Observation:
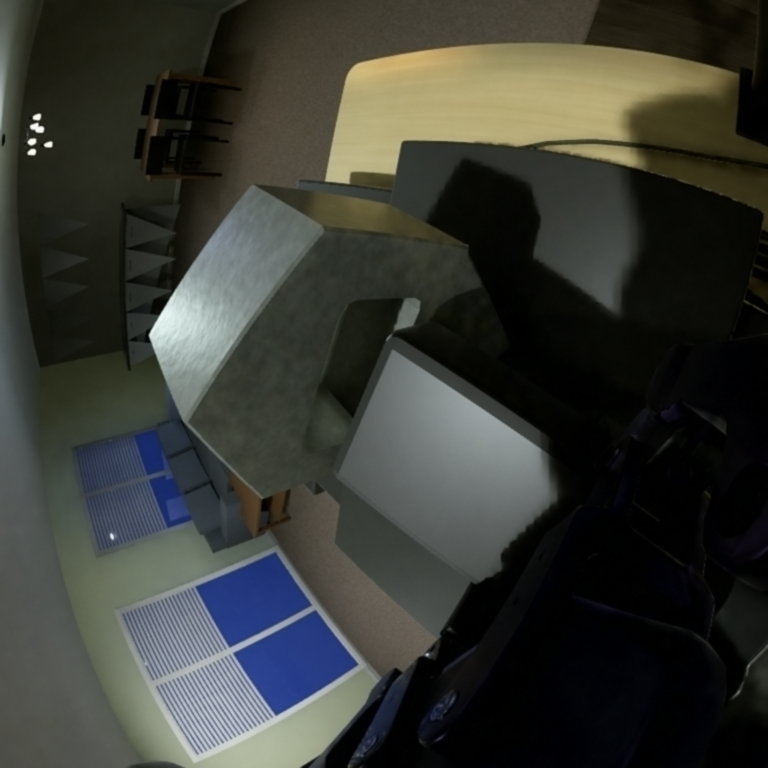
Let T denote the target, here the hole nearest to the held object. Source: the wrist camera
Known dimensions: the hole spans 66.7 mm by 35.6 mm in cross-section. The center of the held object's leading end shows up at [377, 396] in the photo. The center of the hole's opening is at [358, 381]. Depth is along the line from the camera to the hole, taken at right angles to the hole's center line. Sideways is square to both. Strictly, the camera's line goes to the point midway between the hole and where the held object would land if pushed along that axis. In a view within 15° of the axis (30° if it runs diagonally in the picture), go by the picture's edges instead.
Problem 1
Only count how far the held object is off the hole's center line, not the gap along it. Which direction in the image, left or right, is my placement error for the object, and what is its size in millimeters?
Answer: Right, 1 mm
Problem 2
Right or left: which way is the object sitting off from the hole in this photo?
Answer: right
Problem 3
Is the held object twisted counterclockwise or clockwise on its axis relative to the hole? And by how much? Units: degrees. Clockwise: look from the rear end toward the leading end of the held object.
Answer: clockwise, 4.7 deg
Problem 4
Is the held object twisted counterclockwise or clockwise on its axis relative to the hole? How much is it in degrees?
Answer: clockwise, 4.7 deg
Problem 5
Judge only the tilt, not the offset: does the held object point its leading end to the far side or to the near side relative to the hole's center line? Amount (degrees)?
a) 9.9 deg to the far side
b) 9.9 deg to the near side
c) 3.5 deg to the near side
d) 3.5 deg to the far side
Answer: b
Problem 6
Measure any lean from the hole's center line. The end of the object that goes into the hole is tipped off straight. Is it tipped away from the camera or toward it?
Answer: toward
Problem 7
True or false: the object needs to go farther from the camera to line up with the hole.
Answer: False
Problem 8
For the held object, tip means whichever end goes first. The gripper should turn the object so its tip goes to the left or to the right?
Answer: So the tip goes to the right.
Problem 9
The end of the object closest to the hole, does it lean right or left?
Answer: It leans left.
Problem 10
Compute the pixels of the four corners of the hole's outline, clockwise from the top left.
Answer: [343, 300], [424, 297], [367, 433], [298, 457]
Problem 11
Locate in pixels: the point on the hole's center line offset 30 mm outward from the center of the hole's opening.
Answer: [413, 438]
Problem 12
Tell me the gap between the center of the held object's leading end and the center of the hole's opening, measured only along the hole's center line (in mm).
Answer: 4 mm
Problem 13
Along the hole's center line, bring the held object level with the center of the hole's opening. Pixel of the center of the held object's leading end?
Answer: [370, 389]
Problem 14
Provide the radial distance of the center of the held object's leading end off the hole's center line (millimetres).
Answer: 10 mm
